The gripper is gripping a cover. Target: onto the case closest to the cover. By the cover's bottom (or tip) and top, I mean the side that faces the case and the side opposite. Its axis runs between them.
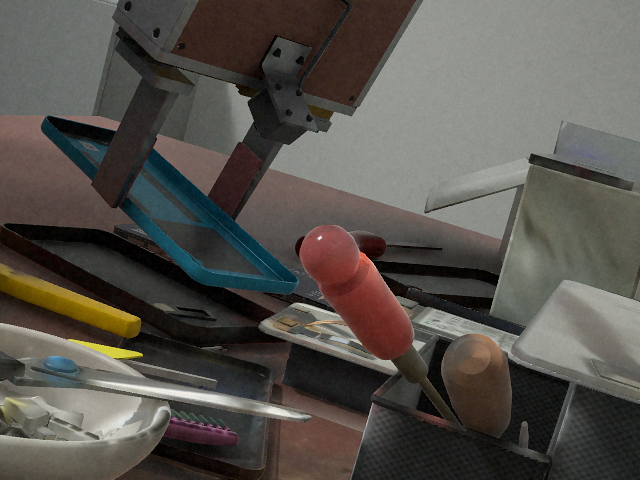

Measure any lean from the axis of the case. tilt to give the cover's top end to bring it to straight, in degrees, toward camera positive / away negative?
-8°
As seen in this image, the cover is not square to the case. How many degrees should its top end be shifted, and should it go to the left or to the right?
12 degrees, to the left
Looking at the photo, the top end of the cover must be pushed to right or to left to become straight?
left
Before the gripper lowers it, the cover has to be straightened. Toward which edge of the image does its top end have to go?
Left
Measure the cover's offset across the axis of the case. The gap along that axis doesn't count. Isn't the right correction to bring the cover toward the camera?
Yes
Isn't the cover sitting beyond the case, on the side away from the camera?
Yes
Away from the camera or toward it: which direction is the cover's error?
Away from the camera.
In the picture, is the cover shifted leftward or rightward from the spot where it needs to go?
It's shifted rightward.
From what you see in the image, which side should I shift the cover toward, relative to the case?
The left
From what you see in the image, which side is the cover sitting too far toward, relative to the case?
The right
